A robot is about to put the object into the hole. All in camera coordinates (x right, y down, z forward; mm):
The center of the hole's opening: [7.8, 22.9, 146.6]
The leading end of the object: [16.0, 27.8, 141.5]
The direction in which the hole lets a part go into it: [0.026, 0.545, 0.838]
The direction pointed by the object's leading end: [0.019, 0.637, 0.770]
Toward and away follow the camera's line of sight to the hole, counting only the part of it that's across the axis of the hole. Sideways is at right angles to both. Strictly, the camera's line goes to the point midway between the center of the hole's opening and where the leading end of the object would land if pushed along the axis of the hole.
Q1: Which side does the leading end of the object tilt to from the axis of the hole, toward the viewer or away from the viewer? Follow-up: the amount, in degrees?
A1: 7° toward
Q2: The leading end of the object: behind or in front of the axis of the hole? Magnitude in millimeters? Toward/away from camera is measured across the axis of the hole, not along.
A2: 5.6 mm in front
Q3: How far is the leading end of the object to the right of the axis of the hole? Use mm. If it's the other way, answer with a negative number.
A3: 9.1
